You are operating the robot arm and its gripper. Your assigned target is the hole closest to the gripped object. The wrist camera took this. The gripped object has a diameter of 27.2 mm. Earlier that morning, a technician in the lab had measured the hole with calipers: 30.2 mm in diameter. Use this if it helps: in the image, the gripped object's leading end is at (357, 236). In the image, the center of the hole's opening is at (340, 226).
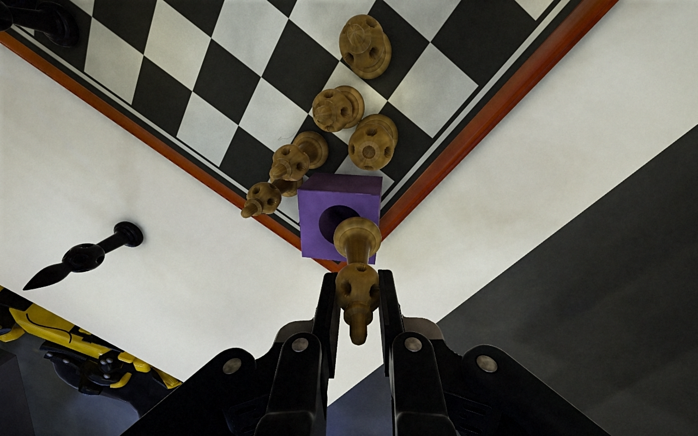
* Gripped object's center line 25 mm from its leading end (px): (357, 263)
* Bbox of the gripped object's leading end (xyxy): [334, 215, 380, 254]
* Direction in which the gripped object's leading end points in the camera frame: [0.02, -0.48, 0.87]
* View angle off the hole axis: 28.8 degrees
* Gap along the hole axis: 19.4 mm
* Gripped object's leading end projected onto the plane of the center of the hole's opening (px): (361, 221)

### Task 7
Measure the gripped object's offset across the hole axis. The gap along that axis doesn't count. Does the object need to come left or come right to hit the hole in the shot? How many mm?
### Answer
Left, 11.5 mm

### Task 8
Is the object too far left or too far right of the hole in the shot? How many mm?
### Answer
Right, 11.5 mm

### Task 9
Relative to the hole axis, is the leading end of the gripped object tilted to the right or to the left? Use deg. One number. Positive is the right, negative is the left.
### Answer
-8.6

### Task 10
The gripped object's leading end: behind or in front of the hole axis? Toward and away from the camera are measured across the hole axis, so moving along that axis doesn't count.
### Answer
In front

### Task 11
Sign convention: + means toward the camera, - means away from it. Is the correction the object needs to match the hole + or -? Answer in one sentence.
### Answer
The correction is -.
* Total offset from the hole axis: 14.1 mm
